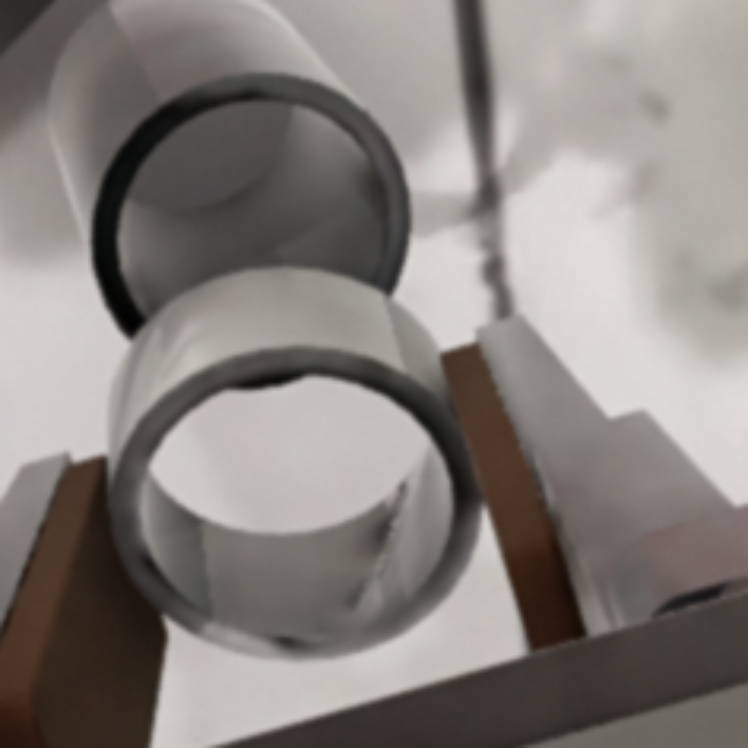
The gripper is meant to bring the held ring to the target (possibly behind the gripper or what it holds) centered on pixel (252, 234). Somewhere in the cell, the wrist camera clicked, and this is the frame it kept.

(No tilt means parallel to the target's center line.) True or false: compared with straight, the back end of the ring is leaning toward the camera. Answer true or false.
false

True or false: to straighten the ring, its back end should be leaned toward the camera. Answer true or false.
true

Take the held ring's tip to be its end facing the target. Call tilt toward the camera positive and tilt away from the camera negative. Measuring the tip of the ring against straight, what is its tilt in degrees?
+3°

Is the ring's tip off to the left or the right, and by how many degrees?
The right, 4°

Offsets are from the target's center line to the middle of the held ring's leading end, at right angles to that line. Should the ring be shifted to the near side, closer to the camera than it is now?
Yes

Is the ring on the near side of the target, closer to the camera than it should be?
No
